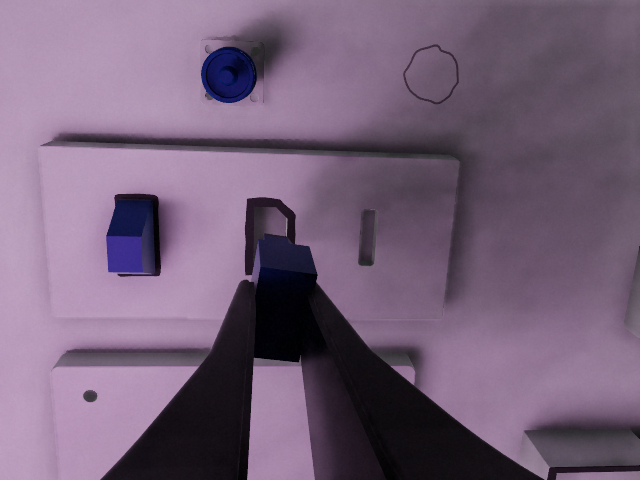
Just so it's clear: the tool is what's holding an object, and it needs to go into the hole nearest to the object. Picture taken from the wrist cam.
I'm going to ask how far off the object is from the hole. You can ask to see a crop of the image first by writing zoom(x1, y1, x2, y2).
zoom(180, 190, 350, 360)
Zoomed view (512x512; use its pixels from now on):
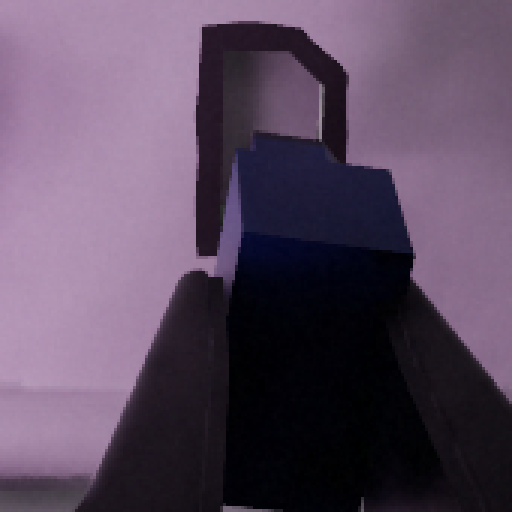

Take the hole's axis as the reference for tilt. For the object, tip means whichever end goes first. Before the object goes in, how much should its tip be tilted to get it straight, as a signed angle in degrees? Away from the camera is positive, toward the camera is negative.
+4°

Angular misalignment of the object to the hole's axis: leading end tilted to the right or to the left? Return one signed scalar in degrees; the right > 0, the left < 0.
-1
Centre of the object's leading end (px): [283, 229]
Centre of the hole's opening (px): [272, 144]
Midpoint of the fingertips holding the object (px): [281, 304]
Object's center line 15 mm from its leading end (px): [293, 308]
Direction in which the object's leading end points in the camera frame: [-0.12, -0.35, 0.93]
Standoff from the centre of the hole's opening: 25 mm
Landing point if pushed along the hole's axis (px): [277, 144]
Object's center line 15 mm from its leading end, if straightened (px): [287, 295]
